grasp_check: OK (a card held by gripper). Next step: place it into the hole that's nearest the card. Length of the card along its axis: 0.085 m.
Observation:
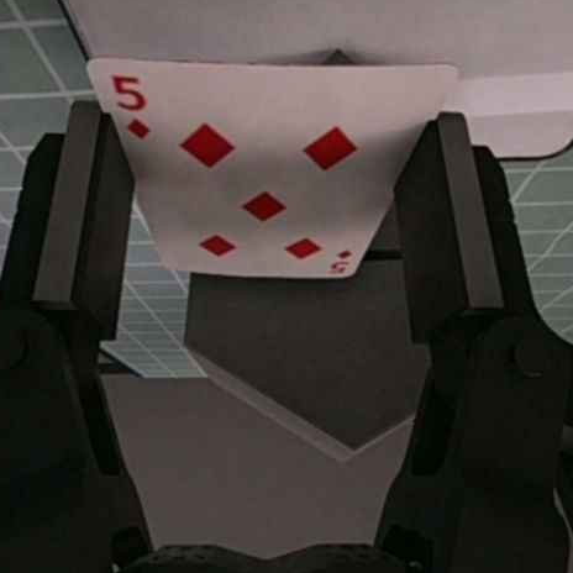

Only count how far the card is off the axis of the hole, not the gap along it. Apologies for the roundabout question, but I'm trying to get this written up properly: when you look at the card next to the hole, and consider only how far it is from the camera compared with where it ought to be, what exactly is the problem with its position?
It's too close to the camera
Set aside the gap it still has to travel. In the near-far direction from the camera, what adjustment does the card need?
Move it farther from the camera.
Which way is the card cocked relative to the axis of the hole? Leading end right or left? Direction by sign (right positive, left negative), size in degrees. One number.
-6.7
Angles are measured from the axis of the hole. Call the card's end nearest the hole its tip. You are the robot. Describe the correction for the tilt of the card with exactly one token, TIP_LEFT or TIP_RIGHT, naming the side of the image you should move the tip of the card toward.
TIP_RIGHT
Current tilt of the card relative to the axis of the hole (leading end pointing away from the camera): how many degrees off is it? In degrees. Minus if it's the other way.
1.7
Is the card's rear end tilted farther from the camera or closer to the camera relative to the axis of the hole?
closer
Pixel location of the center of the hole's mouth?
x=346, y=256
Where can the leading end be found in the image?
x=258, y=274
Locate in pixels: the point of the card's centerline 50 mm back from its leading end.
x=266, y=187
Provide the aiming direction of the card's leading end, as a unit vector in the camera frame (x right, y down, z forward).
[-0.05, 0.40, 0.92]
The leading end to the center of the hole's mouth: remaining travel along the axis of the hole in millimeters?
11.3 mm
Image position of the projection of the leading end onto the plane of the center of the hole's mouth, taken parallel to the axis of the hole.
x=261, y=288
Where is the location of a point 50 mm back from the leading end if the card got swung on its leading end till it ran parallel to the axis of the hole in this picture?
x=238, y=181
